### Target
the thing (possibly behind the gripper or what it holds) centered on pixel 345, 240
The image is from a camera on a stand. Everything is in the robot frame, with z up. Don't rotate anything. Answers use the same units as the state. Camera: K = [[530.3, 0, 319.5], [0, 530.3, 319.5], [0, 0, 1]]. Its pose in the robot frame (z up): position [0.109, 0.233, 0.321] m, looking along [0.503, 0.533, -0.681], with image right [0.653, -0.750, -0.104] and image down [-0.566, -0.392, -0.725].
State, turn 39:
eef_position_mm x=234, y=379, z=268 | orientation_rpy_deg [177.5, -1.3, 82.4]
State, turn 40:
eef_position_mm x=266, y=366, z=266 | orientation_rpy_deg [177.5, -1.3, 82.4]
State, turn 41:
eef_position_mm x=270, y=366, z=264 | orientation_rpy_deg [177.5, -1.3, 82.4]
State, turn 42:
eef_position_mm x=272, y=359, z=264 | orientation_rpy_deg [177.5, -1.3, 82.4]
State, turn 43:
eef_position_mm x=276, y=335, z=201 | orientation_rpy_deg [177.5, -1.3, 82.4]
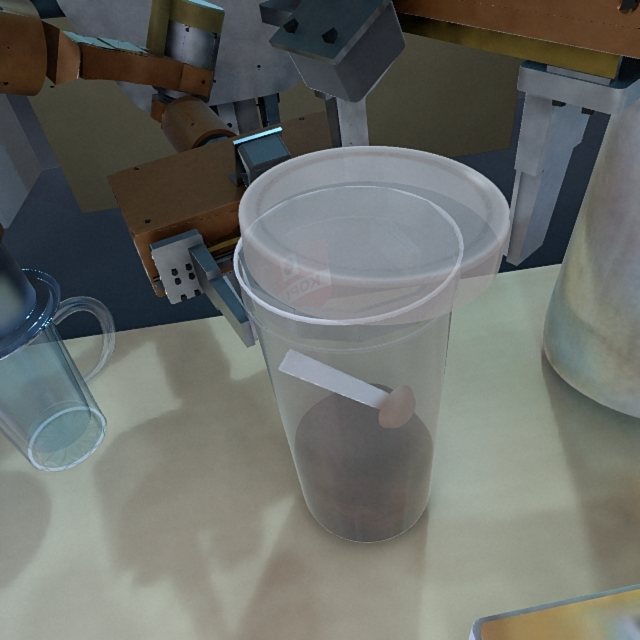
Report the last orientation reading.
[177.5, -1.3, 82.4]
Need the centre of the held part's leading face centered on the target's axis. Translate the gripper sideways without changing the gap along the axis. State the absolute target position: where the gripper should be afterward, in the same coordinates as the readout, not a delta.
x=280, y=351, z=201
